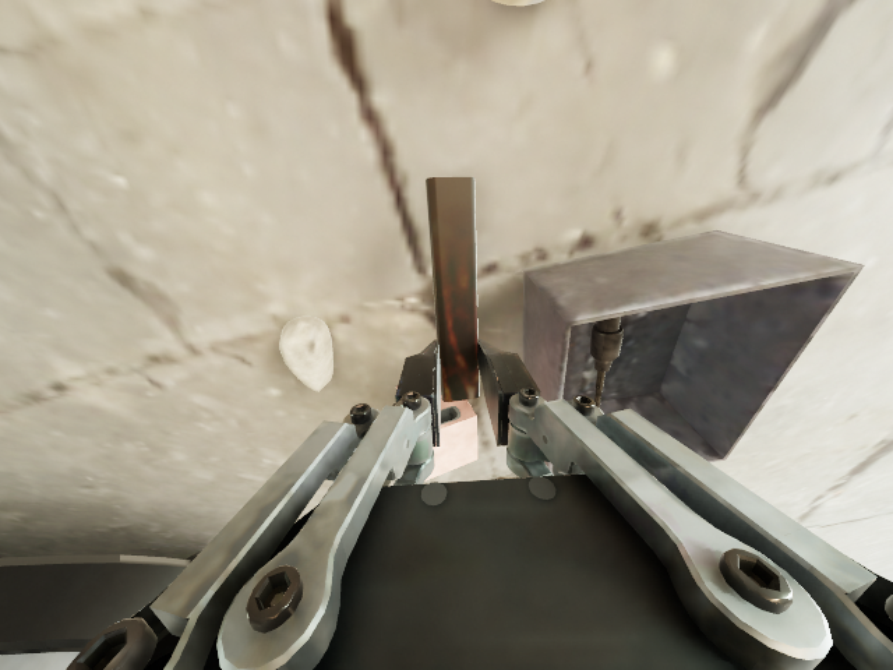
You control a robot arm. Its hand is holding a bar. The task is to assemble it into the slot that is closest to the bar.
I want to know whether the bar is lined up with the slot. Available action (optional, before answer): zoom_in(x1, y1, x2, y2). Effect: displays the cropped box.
zoom_in(350, 270, 600, 520)
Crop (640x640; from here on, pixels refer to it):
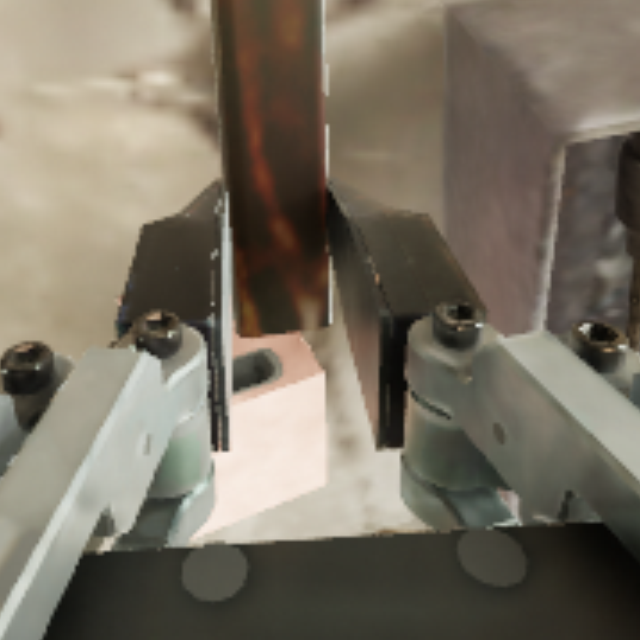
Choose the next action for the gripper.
Swing the bar's tail end 15 deg toward the viewer, pivoting on its leading end. Twist it 10 deg anticlockwise, as seen from its tail end. Shift the bar 12.4 mm to the left and 5.6 mm away from the viewer. Then guide it straight in.
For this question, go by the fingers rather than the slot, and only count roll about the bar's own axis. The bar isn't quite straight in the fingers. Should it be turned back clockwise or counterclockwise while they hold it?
It should be turned back clockwise, 8 degrees.
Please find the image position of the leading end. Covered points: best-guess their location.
(282, 323)
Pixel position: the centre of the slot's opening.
(230, 377)
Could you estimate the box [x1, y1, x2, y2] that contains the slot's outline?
[185, 353, 274, 403]
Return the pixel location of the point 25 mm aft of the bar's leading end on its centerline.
(277, 210)
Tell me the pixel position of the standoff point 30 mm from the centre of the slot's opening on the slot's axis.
(217, 281)
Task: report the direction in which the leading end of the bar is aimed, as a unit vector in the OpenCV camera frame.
[0.06, 0.95, 0.32]
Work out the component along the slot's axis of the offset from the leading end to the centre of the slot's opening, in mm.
21.8
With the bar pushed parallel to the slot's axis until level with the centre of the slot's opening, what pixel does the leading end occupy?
(286, 392)
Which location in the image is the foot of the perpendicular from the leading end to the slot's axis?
(221, 309)
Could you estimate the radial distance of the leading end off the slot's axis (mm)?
13.6
